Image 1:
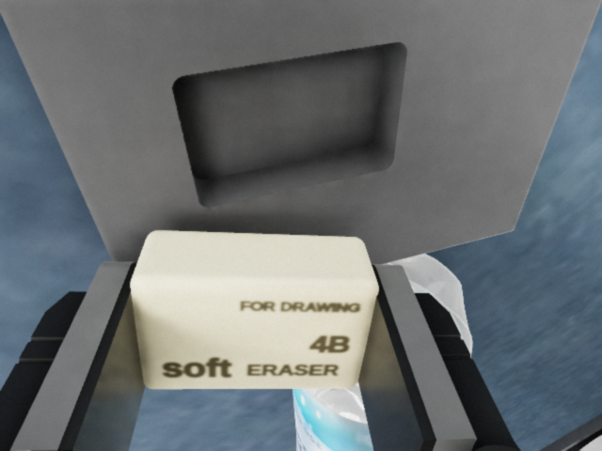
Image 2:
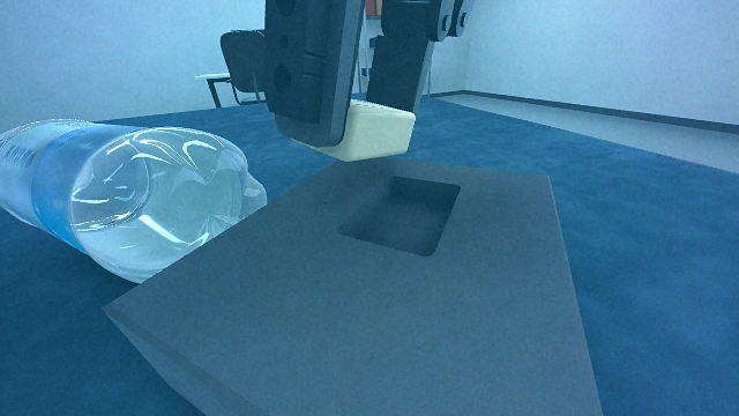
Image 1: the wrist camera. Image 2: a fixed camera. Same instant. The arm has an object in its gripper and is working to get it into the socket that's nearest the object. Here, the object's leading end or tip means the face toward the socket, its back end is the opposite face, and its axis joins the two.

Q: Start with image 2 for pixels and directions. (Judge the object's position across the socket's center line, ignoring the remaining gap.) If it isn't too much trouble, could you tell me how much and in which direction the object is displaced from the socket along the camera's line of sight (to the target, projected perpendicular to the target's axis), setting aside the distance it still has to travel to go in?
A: 23.2 mm away from the camera
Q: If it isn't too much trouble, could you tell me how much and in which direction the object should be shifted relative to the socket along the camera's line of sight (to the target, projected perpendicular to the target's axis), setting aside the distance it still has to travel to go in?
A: 23.2 mm toward the camera
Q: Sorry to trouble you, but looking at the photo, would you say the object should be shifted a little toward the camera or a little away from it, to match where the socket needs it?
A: toward
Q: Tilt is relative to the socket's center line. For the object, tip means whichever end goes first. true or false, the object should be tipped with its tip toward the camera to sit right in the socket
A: false
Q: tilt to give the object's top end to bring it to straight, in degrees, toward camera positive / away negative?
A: +6°
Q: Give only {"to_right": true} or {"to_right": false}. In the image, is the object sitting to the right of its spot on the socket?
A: {"to_right": false}
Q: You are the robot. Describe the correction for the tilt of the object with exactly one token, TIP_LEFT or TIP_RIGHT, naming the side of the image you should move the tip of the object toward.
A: TIP_RIGHT
